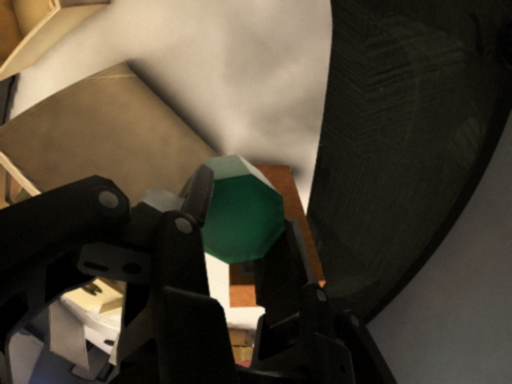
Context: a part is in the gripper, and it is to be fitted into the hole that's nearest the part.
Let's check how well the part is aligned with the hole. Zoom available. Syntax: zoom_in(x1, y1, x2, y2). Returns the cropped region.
zoom_in(90, 90, 370, 370)
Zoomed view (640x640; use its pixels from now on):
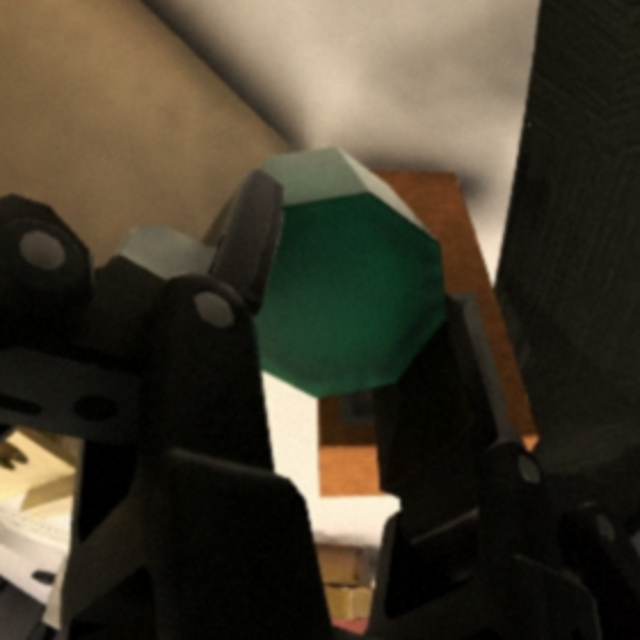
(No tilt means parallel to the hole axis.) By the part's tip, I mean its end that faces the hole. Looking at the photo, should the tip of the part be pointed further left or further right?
It should be pointed further left.
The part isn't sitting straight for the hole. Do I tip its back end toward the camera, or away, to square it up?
Toward
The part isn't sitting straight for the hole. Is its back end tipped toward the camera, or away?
Away
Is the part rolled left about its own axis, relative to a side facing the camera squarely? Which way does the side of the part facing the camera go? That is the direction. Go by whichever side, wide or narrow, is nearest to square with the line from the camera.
No
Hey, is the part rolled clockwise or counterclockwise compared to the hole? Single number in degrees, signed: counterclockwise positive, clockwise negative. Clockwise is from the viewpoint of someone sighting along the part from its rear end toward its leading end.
7
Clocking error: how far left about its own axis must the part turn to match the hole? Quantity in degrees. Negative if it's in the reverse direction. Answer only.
7
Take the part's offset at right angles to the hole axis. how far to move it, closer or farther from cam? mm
farther, 23.2 mm
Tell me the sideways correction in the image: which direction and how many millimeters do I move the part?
Right, 18.9 mm
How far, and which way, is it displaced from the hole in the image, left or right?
18.9 mm left
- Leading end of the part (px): (340,338)
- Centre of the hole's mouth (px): (416,352)
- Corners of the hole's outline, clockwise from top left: (344,300), (468,299), (497,409), (352,415)
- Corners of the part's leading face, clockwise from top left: (291,304), (364,291), (404,382), (307,401)
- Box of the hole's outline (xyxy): [344, 299, 497, 415]
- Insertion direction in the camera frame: [-0.09, 0.77, 0.63]
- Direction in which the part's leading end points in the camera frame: [0.10, 0.93, 0.36]
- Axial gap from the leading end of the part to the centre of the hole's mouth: 29.0 mm
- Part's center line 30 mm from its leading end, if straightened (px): (347,231)
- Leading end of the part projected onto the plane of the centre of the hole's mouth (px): (336,410)
